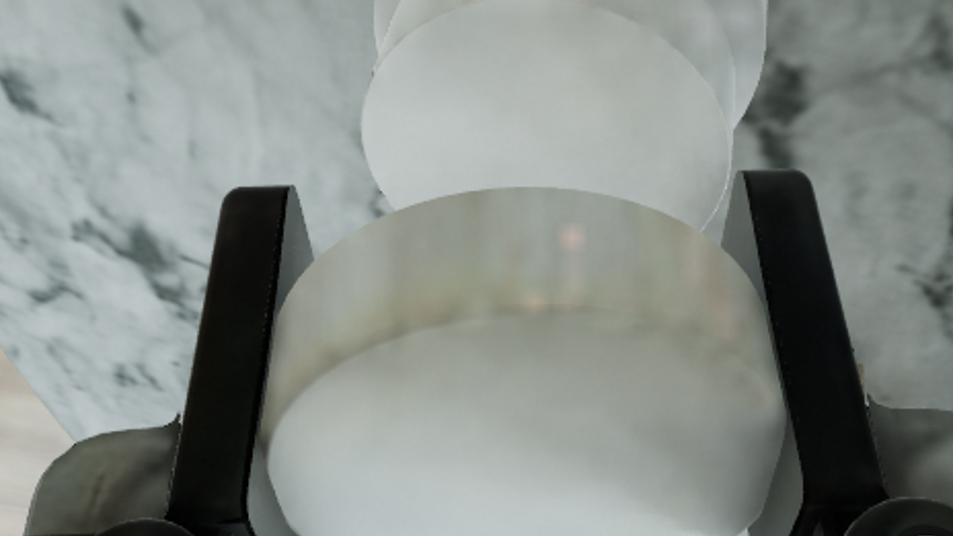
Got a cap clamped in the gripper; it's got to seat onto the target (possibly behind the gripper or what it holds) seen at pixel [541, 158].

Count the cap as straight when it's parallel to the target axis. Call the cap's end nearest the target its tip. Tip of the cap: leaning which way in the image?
Left
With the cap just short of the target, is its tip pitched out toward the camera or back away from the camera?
Back away from the camera
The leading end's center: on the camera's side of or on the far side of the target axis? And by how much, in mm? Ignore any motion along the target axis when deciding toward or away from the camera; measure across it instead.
Far side, 1.3 mm
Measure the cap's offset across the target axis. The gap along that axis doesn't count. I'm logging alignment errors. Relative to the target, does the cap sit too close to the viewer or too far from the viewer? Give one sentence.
It sits too far from the viewer.
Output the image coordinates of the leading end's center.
(519, 368)
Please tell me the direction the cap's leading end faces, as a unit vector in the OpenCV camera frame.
[-0.01, -0.78, 0.63]
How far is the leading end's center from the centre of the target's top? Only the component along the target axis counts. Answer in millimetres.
27.9 mm
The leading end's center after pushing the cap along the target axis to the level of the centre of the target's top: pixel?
(558, 171)
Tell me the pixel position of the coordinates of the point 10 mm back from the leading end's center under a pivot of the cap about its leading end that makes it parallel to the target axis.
(502, 455)
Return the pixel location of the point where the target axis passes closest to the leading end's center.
(499, 356)
